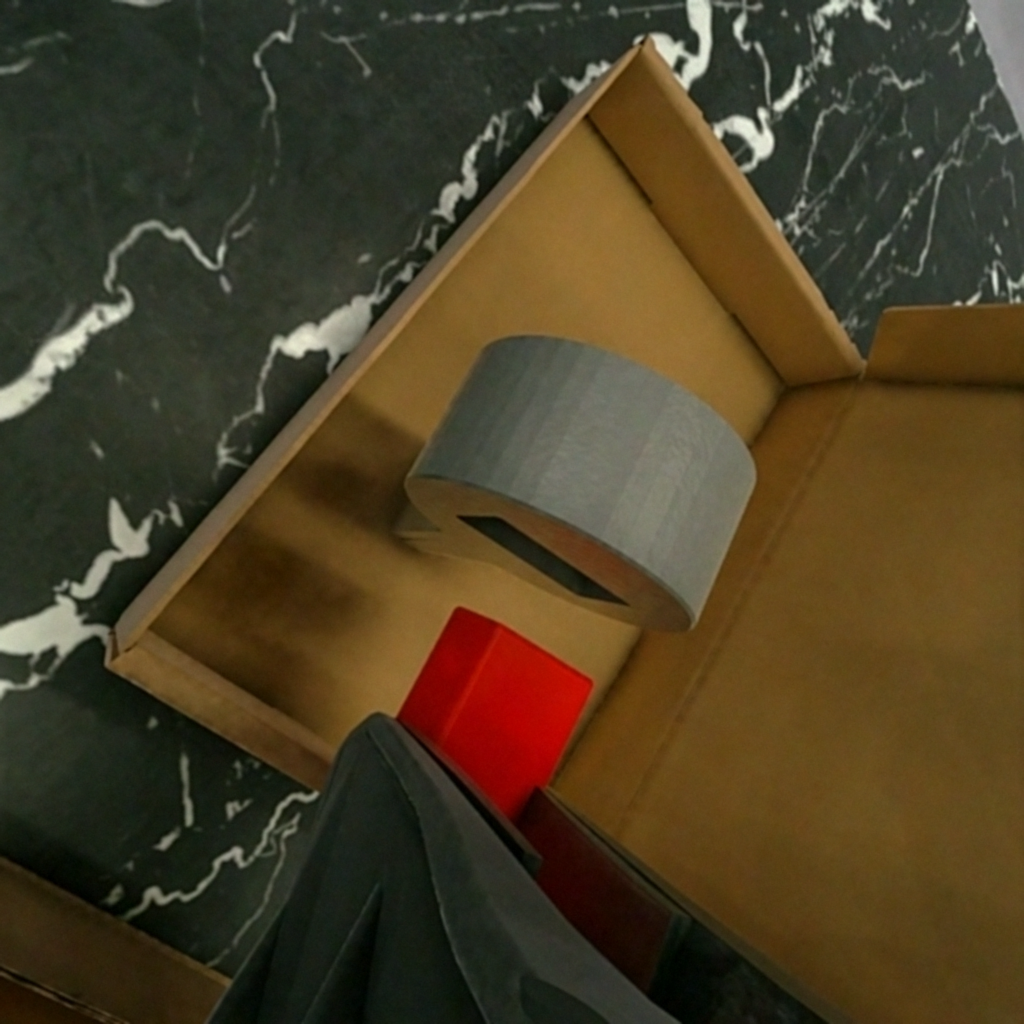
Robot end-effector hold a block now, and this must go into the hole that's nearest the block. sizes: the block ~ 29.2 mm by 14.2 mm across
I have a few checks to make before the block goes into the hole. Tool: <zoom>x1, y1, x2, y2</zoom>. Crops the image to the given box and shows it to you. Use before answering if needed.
<zoom>320, 420, 740, 840</zoom>
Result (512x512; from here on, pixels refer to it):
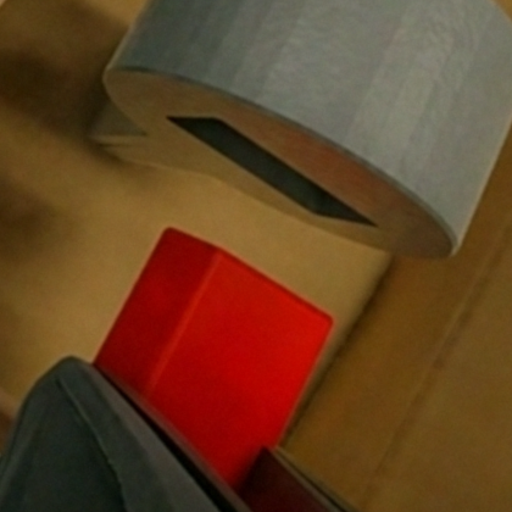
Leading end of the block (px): (253, 272)
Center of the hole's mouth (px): (271, 172)
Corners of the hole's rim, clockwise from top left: (162, 116), (218, 117), (383, 228), (314, 215)
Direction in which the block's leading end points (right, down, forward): [0.46, -0.86, 0.23]
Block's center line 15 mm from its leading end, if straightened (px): (209, 363)
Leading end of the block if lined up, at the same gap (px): (230, 255)
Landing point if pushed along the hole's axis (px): (293, 191)

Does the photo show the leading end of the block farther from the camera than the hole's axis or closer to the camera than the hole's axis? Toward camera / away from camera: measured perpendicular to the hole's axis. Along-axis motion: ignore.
Farther

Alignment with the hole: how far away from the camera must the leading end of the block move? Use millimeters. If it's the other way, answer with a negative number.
-6.3

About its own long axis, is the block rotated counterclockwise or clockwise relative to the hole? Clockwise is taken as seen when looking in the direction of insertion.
Clockwise

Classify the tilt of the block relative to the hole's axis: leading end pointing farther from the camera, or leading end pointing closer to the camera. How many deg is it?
1 deg closer

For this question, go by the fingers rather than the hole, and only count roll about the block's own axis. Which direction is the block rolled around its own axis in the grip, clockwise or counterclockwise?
Clockwise

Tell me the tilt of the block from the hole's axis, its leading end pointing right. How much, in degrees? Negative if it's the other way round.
1

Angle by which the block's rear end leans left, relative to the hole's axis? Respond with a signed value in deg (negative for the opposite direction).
1

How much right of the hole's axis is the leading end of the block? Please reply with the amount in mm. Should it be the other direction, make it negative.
4.3

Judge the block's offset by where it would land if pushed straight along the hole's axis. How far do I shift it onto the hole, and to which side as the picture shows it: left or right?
4.3 mm to the left
